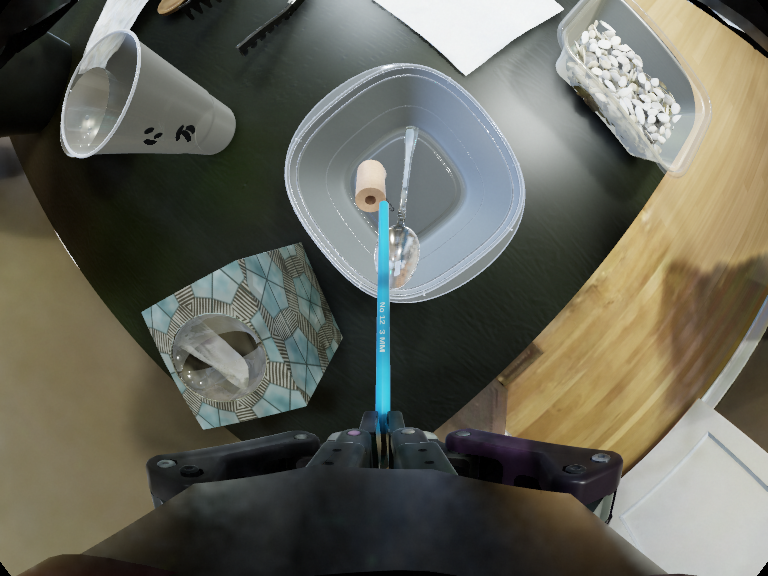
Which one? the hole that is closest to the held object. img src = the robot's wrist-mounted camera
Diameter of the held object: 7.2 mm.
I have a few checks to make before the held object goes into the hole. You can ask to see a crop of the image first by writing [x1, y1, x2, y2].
[310, 170, 410, 270]
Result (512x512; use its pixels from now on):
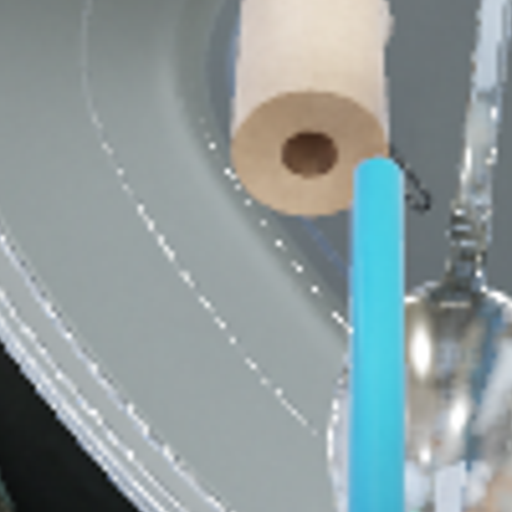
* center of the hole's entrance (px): (309, 154)
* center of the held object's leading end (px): (378, 173)
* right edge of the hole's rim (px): (338, 153)
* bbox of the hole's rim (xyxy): [281, 130, 338, 177]
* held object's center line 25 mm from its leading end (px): (377, 293)
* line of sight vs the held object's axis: 40.4°
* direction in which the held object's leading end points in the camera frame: [0.00, -0.82, 0.57]
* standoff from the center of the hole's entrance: 8.1 mm
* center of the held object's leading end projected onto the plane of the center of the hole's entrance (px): (376, 142)
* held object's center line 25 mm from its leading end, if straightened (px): (382, 280)
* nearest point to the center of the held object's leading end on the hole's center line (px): (309, 185)
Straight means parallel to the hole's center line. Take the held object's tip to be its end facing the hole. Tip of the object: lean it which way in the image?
Left
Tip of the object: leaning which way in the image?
Right
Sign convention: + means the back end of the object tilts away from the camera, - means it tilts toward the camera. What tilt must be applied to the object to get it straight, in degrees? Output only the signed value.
-5.5
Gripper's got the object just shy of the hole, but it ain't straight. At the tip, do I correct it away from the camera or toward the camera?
Away
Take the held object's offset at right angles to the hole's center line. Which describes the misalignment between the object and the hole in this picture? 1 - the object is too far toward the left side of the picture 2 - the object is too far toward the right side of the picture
2
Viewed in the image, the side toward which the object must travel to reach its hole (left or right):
Left
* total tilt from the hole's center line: 5.7°
